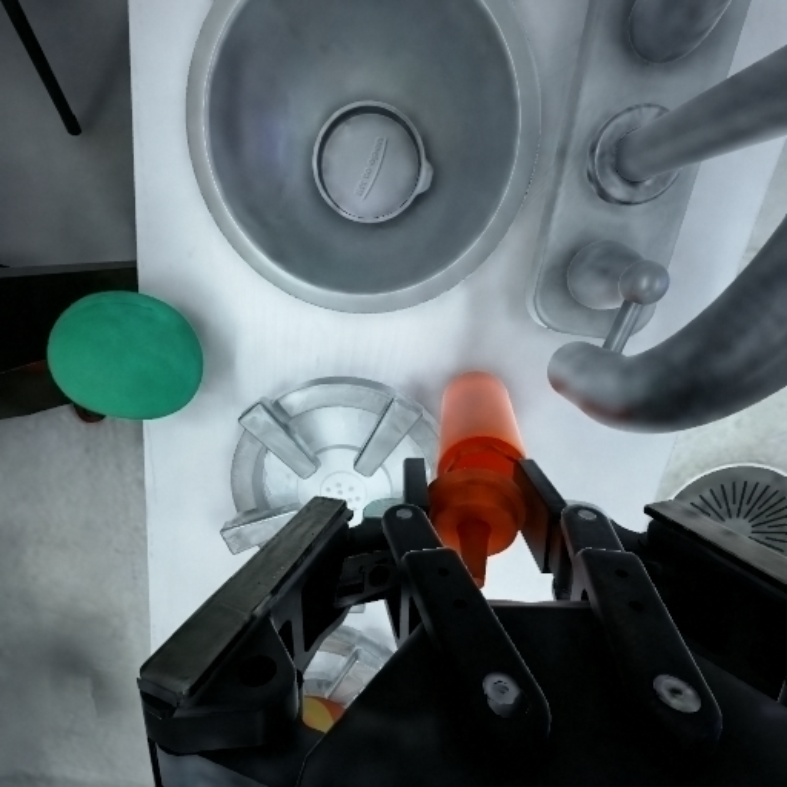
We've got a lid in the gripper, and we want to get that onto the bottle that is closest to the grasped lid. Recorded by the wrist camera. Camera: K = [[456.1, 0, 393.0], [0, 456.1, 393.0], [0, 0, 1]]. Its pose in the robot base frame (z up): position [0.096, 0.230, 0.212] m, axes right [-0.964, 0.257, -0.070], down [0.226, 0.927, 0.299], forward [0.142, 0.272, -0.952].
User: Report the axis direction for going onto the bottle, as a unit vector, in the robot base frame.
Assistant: [0.00, 0.00, -1.00]
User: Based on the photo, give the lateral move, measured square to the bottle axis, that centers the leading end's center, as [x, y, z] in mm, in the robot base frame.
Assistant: [-5.3, 0.5, 0.0]
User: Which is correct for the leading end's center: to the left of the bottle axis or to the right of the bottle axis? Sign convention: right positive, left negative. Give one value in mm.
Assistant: -5
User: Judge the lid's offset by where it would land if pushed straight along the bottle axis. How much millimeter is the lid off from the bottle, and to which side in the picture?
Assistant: 5 mm to the left
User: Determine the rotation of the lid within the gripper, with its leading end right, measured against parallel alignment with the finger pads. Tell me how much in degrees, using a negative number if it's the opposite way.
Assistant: +4
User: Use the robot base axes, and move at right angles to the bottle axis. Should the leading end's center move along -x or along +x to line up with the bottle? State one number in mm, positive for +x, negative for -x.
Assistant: -5
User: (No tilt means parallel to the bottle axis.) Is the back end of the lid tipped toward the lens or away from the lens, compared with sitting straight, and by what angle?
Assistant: Away from the lens, 15°
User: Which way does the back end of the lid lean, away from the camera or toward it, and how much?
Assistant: Away from the camera, 15 degrees.
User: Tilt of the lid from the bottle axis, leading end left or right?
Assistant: Right
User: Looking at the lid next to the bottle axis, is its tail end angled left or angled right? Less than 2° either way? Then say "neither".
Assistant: Left
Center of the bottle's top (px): [483, 482]
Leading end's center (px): [472, 504]
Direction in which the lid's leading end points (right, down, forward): [0.07, -0.54, 0.84]
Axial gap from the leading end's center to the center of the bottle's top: 14 mm
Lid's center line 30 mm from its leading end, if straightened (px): [482, 560]
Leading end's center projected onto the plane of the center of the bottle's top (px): [468, 483]
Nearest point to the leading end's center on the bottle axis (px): [488, 502]
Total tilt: 16°
